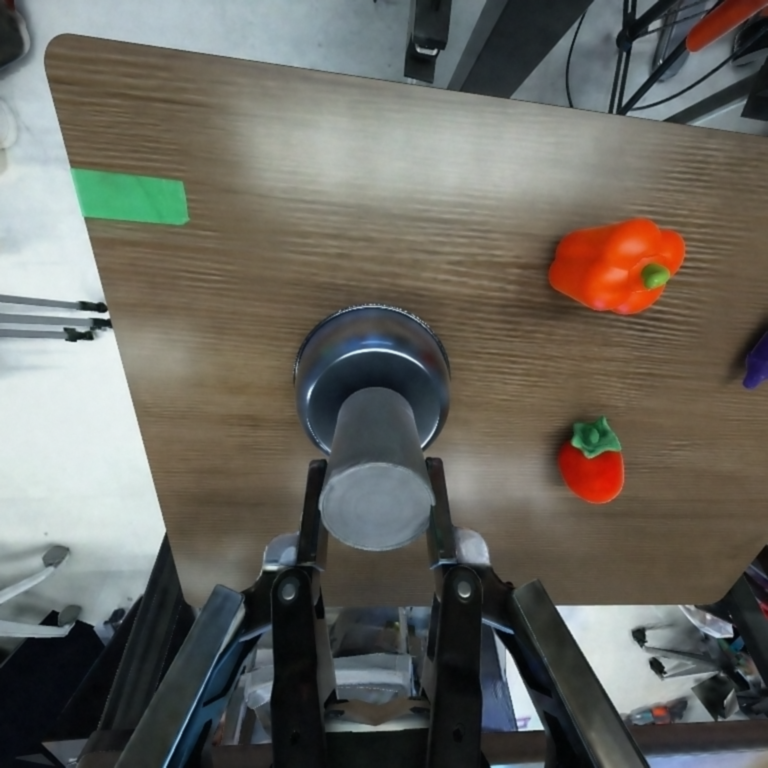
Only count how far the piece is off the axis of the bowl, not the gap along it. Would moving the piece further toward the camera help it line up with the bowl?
No
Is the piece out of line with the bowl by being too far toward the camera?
Yes
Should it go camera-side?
No.
